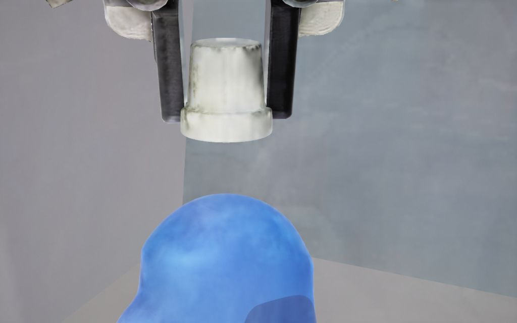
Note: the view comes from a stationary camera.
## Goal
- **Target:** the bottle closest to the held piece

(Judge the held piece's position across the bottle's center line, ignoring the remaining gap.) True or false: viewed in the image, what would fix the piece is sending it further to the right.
True
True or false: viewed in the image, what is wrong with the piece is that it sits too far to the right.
False
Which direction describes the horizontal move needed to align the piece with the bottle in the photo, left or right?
Right
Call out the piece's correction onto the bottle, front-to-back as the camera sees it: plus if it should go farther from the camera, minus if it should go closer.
+7.1 mm
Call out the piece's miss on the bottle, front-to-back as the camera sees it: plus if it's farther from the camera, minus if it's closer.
-7.1 mm
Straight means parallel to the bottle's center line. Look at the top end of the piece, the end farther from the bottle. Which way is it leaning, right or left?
Left
